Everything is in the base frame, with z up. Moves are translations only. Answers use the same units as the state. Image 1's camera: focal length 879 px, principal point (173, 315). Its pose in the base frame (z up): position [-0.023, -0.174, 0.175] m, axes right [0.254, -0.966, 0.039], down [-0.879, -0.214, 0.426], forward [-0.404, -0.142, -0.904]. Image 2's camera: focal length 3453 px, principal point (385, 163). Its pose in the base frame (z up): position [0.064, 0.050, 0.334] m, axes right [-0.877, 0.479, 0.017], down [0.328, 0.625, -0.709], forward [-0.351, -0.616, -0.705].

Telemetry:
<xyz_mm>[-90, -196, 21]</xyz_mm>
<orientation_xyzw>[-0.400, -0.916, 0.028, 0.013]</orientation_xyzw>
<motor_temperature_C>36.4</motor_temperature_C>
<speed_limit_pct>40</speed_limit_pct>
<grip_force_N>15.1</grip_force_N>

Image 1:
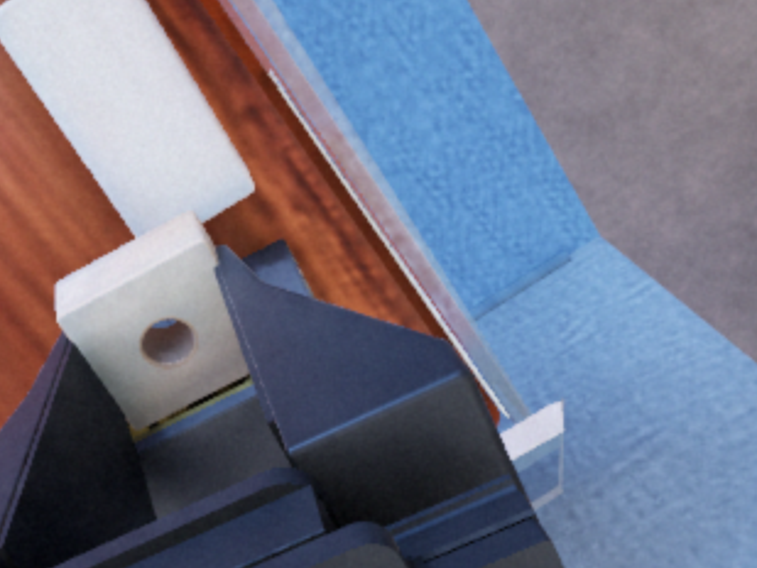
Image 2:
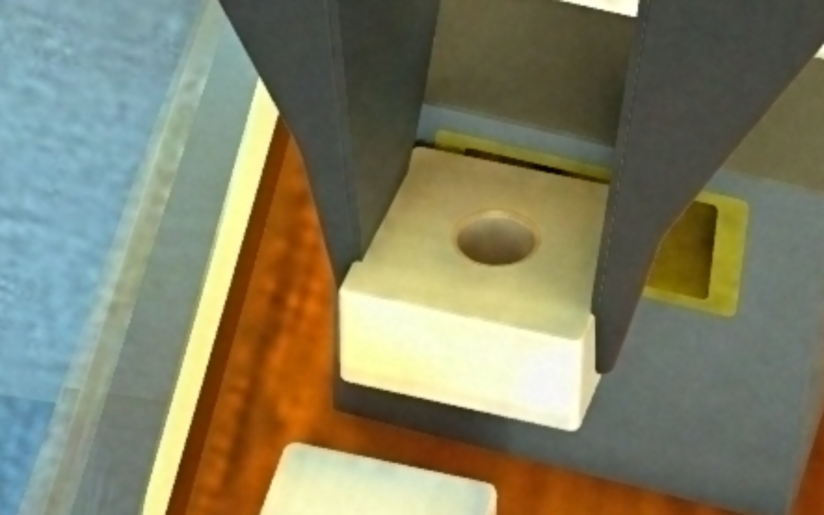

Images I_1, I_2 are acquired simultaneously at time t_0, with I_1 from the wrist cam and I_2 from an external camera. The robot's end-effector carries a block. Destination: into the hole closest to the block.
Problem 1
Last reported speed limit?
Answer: 40%
